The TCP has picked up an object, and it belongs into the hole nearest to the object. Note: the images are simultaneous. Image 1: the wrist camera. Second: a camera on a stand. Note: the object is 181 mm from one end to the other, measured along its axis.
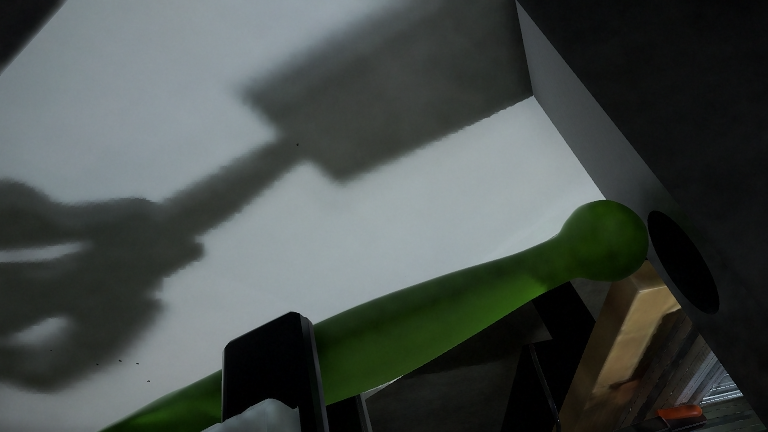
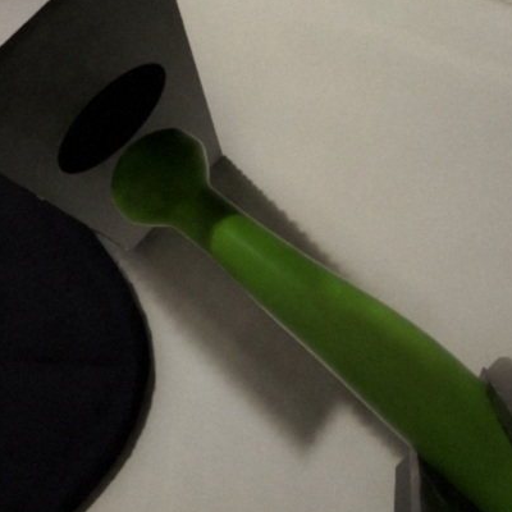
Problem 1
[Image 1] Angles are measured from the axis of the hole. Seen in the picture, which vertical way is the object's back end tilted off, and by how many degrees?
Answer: Up, 3.0°
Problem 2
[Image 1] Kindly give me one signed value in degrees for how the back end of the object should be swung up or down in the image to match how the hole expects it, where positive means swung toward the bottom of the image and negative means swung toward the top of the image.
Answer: +3.0°
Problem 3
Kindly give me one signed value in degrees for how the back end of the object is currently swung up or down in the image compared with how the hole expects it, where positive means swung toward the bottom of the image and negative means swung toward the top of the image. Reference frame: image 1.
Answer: -3.0°
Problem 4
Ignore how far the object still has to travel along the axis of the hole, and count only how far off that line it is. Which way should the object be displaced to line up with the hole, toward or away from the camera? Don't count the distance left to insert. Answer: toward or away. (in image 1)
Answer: toward
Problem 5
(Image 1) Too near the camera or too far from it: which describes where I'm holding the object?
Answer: Too far from it.
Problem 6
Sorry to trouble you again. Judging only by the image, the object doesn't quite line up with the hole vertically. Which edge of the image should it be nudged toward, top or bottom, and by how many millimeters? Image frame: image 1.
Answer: Bottom, 9.6 mm
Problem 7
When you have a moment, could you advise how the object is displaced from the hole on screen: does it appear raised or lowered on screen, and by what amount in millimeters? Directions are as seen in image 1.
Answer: Raised, 9.6 mm
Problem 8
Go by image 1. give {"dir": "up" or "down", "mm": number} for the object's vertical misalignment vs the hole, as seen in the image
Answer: {"dir": "up", "mm": 9.6}
